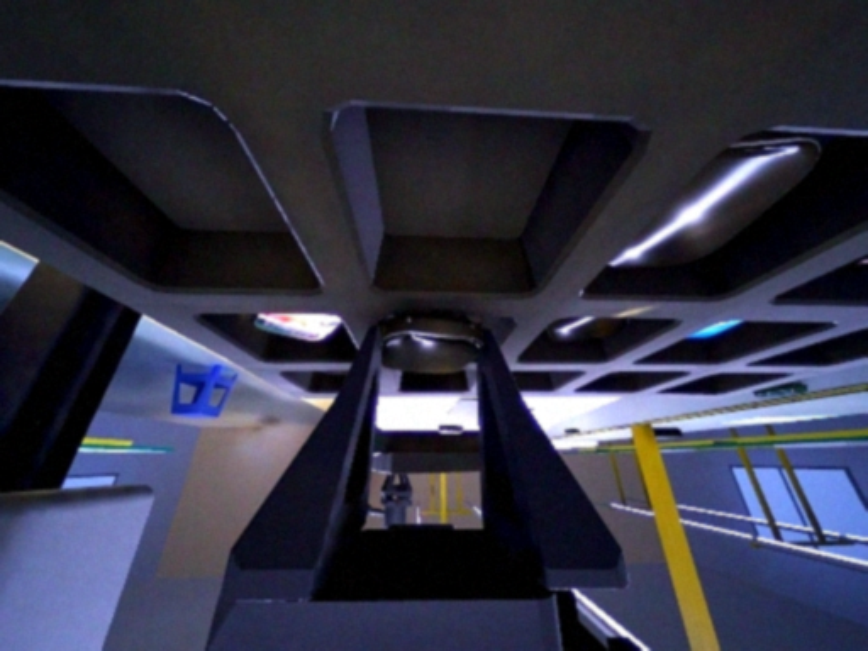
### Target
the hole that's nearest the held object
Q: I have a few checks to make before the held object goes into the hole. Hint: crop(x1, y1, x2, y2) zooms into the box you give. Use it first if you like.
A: crop(180, 100, 550, 470)
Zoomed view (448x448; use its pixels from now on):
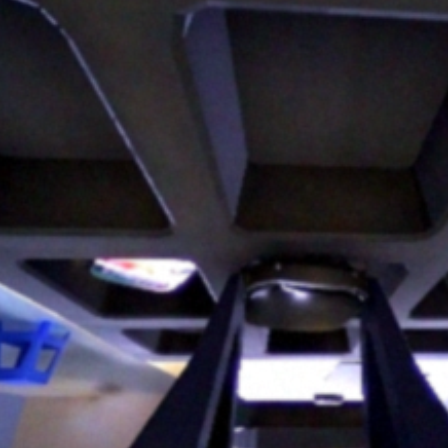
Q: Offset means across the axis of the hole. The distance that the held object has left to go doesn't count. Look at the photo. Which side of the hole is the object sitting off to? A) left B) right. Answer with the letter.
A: A
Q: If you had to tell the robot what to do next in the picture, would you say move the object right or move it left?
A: I'd say move it right.
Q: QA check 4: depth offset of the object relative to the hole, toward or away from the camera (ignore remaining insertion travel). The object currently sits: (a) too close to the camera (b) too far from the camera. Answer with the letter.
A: a
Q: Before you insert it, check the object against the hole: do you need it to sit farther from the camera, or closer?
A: Farther
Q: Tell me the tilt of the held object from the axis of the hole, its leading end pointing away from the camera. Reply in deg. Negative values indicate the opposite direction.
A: -1
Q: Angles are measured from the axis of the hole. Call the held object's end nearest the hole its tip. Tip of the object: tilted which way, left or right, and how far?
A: 2° to the right
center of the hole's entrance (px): (320, 296)
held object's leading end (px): (301, 283)
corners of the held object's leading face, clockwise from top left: (256, 251), (368, 263), (332, 305), (248, 298)
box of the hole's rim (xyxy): [239, 261, 415, 319]
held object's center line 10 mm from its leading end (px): (300, 308)
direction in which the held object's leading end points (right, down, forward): [0.02, -0.91, 0.41]
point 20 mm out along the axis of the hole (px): (321, 341)
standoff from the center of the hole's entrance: 2.8 mm
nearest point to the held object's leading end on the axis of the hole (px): (320, 302)
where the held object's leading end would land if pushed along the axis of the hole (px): (301, 276)
